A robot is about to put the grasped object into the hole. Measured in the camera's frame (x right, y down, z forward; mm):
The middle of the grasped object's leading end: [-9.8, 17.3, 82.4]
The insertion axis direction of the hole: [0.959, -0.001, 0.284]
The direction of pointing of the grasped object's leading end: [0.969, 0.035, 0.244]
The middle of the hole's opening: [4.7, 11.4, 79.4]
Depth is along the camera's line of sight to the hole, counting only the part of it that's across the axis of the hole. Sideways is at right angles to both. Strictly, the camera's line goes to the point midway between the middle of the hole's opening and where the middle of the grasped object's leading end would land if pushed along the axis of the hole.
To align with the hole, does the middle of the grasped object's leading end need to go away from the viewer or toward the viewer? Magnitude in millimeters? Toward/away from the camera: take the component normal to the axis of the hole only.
toward, 8 mm
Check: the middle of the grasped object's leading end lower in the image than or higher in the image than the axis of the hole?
lower
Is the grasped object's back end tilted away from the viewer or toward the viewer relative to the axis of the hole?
away
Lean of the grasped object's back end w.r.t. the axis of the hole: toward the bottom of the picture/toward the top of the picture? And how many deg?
up, 2°
